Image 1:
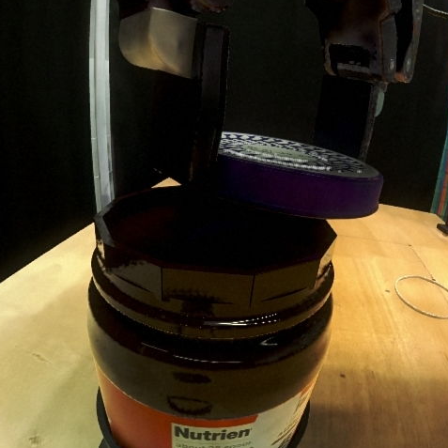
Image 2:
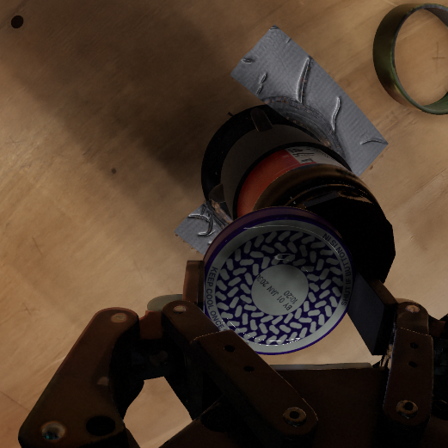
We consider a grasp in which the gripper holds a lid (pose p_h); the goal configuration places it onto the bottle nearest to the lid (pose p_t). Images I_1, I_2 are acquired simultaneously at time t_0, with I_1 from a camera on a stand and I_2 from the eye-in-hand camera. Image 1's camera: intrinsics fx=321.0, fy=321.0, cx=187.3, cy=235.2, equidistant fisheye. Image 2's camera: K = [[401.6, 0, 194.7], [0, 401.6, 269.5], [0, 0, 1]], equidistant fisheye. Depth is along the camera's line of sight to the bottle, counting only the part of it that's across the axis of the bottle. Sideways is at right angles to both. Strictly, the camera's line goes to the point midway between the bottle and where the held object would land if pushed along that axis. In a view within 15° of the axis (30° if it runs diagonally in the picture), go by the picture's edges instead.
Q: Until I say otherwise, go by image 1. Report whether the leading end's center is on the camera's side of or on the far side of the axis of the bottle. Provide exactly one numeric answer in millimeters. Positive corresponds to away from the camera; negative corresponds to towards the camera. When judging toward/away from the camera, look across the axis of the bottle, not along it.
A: +24.4
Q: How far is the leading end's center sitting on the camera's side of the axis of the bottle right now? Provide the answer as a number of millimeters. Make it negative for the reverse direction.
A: -24.4
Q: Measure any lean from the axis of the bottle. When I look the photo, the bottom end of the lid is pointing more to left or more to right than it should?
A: left
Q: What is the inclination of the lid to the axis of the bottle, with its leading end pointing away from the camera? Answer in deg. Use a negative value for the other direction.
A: +1
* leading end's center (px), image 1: (274, 178)
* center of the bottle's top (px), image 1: (216, 213)
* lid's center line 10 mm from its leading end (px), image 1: (280, 147)
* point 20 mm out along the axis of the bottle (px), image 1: (220, 133)
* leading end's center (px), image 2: (276, 281)
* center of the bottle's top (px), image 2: (336, 260)
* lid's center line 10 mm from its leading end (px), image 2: (280, 292)
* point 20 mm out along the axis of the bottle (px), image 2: (352, 284)
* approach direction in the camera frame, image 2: [-0.03, -0.49, 0.87]
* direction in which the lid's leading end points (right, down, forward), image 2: [0.02, -0.43, 0.90]
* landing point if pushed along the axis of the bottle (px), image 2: (274, 275)
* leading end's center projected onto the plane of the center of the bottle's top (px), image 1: (273, 193)
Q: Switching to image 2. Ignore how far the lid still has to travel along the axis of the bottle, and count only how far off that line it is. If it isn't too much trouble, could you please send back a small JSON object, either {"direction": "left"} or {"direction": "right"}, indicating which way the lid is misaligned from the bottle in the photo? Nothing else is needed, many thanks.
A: {"direction": "left"}
